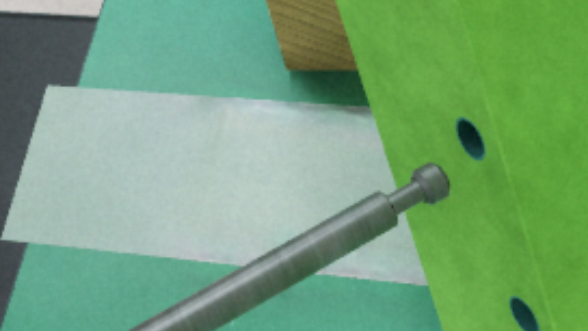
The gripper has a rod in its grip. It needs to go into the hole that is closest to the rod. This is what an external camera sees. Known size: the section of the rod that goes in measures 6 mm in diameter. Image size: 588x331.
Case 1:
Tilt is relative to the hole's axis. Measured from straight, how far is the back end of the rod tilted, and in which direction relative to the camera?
5.6°, away from the camera
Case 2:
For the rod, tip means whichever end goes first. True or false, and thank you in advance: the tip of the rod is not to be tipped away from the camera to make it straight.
False
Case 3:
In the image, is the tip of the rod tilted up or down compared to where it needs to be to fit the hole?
up
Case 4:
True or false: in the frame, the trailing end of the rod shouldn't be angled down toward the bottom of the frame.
True
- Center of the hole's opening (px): (470, 139)
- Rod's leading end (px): (442, 176)
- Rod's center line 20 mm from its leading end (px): (331, 240)
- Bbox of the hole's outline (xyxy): [457, 119, 483, 158]
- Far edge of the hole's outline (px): (461, 143)
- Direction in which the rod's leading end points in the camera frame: [0.86, -0.43, 0.27]
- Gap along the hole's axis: 7 mm
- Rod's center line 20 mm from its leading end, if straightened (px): (331, 233)
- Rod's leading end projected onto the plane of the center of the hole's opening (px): (479, 158)
